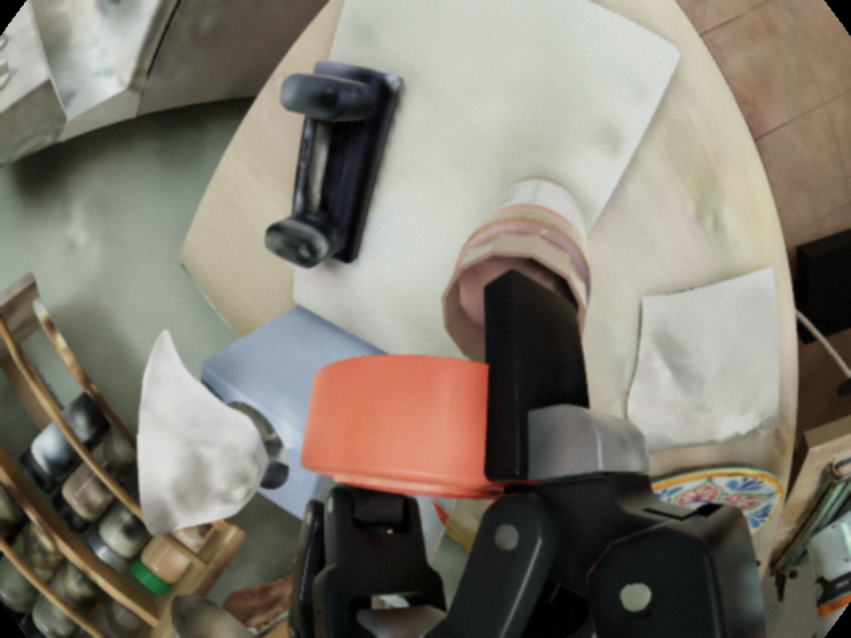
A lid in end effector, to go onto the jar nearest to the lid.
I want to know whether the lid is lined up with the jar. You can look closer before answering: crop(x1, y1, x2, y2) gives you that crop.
crop(180, 70, 650, 540)
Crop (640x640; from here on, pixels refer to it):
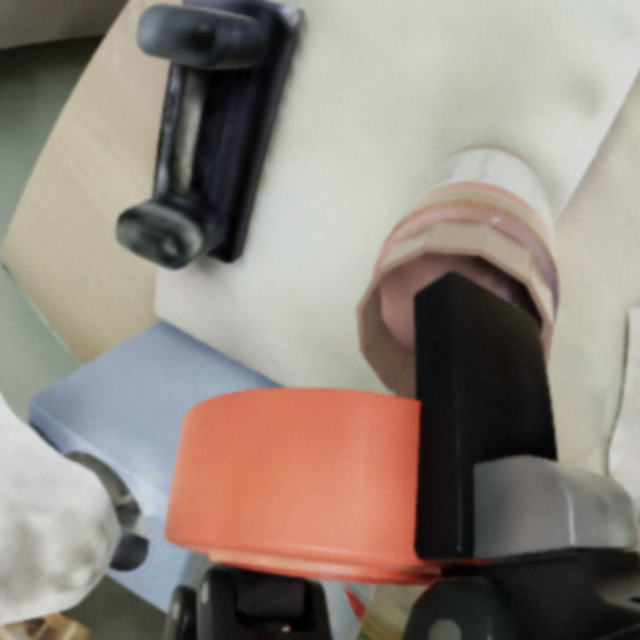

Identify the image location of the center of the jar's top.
[451, 340]

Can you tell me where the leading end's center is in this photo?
[343, 454]

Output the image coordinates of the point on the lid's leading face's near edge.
[381, 392]

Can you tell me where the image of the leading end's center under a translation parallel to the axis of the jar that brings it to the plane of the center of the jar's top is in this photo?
[405, 322]

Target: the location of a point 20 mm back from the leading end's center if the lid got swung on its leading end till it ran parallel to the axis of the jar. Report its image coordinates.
[296, 548]

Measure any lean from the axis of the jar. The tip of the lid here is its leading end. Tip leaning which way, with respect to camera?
Toward the camera.

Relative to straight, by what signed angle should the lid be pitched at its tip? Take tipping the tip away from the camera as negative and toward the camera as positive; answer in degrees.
-23°

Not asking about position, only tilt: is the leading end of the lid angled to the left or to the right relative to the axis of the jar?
left

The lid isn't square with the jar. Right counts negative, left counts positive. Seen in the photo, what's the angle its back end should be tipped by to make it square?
17°

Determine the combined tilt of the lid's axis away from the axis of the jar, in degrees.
28 degrees
